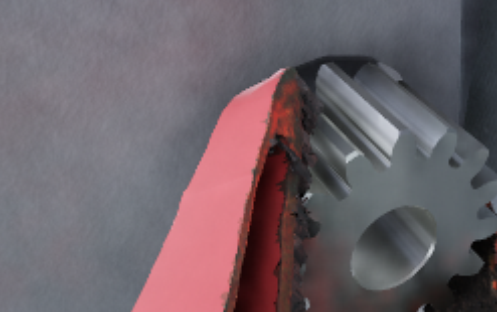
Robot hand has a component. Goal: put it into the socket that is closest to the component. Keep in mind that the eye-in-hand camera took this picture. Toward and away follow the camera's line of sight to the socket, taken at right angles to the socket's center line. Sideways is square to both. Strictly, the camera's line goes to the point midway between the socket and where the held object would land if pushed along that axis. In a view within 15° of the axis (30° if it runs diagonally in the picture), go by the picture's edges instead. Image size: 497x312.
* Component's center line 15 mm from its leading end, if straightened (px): [363, 222]
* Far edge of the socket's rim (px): [354, 209]
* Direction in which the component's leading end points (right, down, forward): [-0.46, -0.40, 0.79]
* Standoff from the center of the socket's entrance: 4.0 mm

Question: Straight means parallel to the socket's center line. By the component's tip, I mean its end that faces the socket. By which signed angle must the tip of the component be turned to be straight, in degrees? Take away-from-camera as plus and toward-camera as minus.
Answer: -8°

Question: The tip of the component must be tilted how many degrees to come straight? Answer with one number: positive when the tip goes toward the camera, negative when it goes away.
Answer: +8°
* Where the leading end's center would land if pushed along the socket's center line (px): [314, 153]
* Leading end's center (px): [323, 167]
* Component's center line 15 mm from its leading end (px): [363, 212]
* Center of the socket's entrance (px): [313, 153]
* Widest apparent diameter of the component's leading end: 235 px
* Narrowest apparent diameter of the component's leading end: 174 px
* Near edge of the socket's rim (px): [263, 83]
